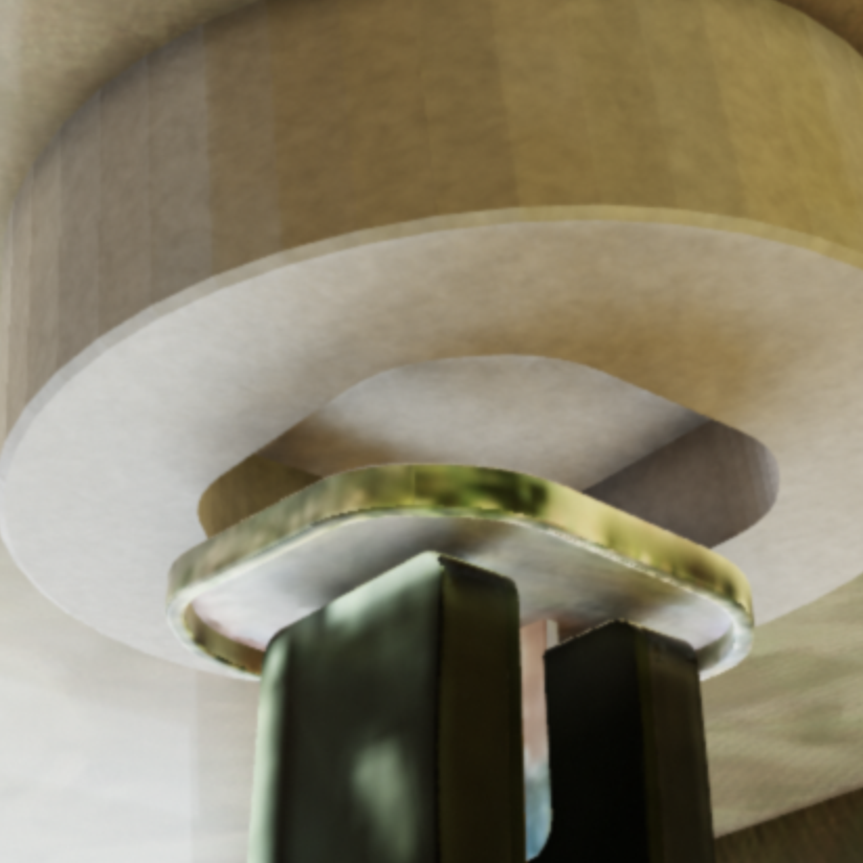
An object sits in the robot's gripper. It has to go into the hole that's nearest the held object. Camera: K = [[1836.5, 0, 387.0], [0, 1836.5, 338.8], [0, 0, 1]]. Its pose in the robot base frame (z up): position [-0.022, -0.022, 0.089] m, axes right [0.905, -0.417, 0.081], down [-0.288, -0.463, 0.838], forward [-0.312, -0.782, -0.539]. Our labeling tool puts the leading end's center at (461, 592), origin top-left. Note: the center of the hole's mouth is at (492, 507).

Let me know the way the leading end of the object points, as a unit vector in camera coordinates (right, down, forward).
[0.01, -0.85, 0.52]
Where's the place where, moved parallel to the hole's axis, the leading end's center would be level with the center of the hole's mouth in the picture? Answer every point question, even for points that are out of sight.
(450, 486)
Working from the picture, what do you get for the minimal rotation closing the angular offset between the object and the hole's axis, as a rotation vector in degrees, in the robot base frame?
[1, 6, 0]
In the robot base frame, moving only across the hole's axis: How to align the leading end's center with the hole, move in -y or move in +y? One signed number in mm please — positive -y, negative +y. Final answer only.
5
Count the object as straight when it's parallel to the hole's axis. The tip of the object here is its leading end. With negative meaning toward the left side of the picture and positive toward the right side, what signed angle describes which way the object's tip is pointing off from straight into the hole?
+6°
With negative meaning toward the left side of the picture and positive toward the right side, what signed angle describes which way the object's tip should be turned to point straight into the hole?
-6°
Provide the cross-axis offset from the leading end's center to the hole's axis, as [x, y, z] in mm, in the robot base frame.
[1.5, -5.1, 0.0]
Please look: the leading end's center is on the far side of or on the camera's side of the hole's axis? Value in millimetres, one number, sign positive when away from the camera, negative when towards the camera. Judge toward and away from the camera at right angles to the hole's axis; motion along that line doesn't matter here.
-4
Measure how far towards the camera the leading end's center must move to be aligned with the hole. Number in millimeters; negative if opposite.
-4
